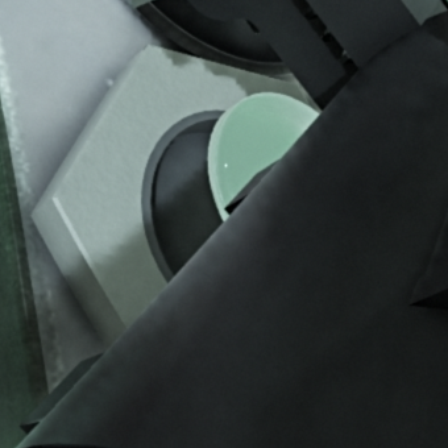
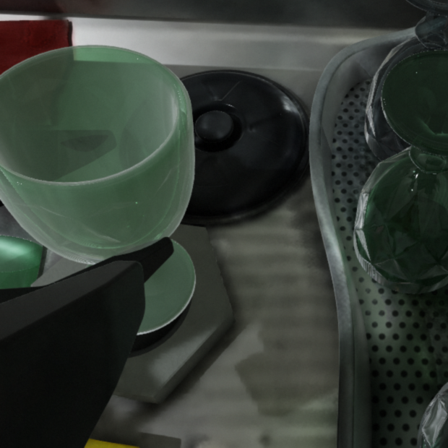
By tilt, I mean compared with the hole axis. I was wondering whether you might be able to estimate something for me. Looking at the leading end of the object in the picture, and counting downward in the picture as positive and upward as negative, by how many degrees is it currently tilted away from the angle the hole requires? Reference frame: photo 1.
+3°

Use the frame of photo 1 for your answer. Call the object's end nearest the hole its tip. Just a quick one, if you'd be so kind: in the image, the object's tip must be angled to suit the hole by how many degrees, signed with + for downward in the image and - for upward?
-3°

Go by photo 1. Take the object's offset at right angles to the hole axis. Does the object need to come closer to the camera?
Yes.

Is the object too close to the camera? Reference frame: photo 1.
No.

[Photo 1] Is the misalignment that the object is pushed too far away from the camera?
Yes

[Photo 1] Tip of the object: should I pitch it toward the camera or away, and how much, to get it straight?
Away, 6°

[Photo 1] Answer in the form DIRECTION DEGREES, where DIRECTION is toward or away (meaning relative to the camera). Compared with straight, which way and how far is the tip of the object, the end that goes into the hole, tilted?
toward 6

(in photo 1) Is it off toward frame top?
Yes
